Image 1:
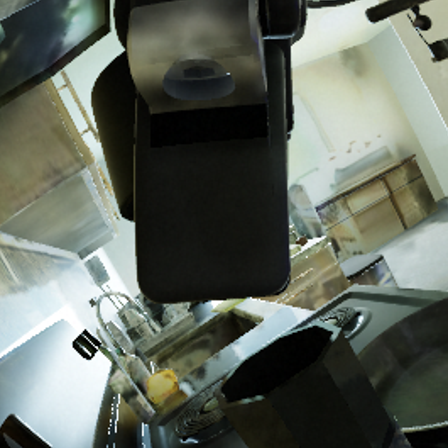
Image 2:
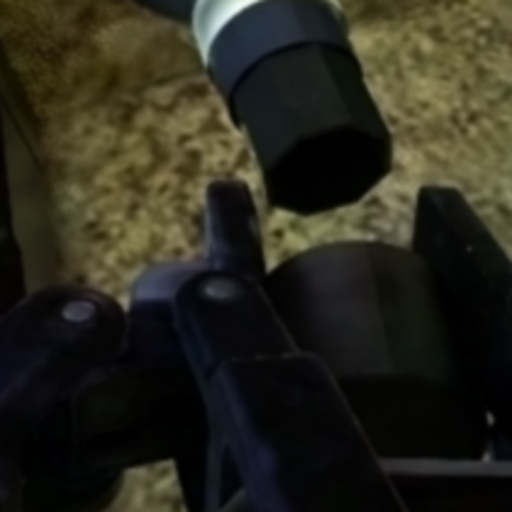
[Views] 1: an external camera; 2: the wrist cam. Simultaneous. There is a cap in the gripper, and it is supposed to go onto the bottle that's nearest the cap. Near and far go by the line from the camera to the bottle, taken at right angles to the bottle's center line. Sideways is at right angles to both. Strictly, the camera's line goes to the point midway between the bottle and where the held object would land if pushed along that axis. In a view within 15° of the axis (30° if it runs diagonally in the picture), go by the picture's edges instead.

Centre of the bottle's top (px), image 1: [274, 361]
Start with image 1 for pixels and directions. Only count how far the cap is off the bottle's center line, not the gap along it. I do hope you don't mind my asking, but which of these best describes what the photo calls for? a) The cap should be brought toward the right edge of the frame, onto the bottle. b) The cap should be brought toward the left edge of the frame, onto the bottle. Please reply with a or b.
b
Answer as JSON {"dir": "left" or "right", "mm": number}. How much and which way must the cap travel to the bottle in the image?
{"dir": "left", "mm": 5.0}
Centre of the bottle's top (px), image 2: [327, 171]
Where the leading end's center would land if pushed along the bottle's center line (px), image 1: [290, 337]
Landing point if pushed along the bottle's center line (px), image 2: [289, 161]
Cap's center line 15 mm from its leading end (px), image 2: [362, 389]
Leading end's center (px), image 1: [204, 188]
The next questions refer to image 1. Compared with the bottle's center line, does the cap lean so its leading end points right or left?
Left
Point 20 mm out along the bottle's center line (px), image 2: [363, 256]
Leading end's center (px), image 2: [348, 312]
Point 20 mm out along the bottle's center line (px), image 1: [216, 265]
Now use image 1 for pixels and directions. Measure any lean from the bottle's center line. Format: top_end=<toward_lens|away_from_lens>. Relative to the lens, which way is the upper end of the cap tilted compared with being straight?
top_end=away_from_lens
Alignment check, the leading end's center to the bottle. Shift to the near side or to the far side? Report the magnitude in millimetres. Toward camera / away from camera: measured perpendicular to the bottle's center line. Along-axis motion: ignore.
7.7 mm to the near side
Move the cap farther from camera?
No
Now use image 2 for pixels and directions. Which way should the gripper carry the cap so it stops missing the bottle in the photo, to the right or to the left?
It should carry it to the right.
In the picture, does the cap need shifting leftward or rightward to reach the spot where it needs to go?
It needs shifting rightward.
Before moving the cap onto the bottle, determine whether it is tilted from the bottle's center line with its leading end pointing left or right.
Right
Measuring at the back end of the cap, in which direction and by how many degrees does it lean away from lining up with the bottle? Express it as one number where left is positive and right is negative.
+8°
